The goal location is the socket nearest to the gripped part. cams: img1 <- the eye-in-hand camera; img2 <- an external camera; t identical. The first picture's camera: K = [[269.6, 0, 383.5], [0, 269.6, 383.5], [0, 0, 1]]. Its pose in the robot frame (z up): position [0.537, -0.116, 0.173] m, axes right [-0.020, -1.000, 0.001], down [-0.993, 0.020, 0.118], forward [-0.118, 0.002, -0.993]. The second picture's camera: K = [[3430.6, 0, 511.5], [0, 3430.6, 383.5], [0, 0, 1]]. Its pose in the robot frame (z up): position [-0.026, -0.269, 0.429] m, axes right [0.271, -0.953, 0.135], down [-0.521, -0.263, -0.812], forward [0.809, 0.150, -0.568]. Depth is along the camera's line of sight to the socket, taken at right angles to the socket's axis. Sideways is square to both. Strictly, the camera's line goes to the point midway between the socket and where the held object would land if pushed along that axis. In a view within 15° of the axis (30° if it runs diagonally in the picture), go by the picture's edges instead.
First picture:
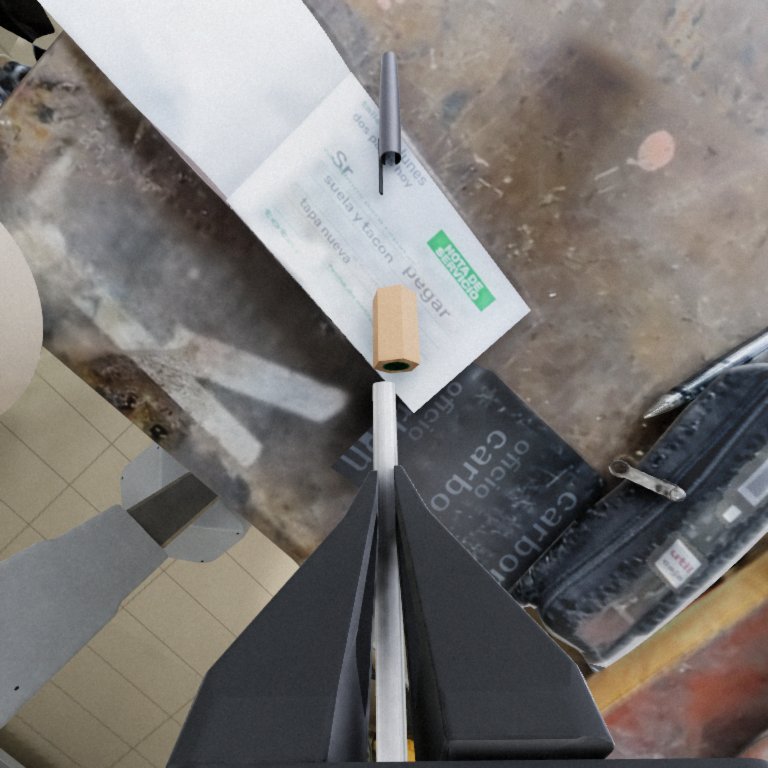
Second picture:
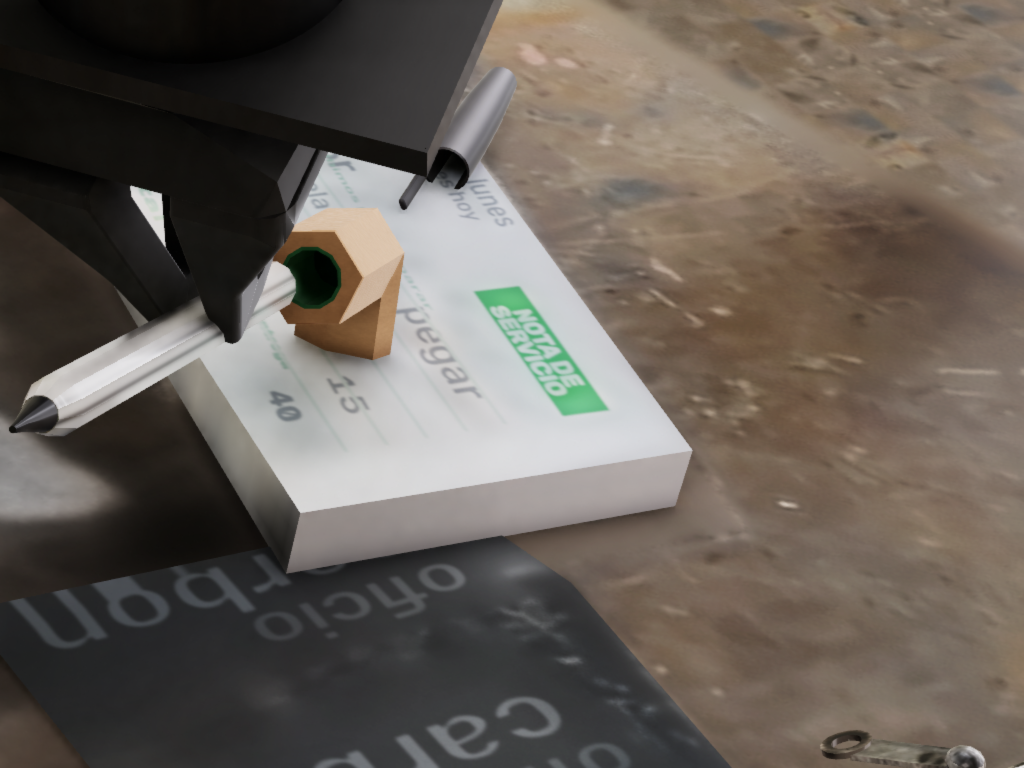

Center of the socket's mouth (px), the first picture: (396, 366)
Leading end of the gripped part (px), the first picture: (383, 384)
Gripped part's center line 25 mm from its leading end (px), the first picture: (385, 441)
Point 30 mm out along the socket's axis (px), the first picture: (398, 433)
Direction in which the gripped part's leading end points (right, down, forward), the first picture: [-0.02, -0.96, 0.27]
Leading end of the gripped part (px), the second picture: (271, 286)
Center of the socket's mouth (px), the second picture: (310, 277)
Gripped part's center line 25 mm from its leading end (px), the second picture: (236, 305)
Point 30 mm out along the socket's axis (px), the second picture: (270, 301)
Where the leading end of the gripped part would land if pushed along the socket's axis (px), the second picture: (282, 280)
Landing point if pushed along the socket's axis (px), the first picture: (383, 368)

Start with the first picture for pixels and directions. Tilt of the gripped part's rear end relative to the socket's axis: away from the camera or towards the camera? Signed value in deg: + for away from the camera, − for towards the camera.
0

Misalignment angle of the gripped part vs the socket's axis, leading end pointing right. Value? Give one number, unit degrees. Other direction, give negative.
0

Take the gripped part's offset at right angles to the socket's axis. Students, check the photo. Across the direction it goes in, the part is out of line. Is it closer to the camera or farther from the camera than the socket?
Farther

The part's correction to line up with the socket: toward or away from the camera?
Toward
